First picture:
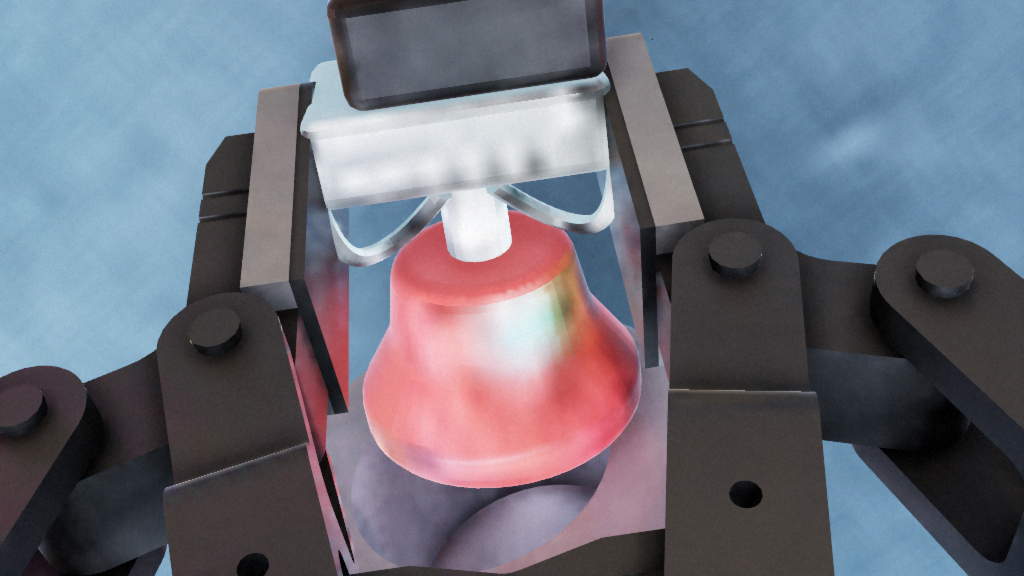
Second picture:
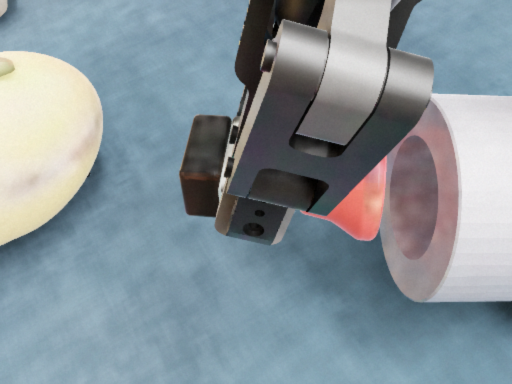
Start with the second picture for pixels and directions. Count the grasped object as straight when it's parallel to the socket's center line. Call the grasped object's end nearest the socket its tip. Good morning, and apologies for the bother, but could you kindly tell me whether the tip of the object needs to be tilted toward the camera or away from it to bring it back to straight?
Away

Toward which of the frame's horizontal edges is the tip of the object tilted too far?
Toward the bottom edge

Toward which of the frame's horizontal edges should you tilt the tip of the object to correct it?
Toward the top edge

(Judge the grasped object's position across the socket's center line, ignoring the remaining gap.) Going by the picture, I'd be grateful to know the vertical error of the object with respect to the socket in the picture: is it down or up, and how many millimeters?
Up, 5.1 mm

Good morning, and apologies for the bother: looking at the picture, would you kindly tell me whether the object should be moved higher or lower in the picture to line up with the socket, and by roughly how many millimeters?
Lower, by 5.1 mm

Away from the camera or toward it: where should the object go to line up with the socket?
Toward it

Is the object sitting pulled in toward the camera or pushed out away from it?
Pushed out away from the camera, 5.1 mm.

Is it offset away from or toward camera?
Away
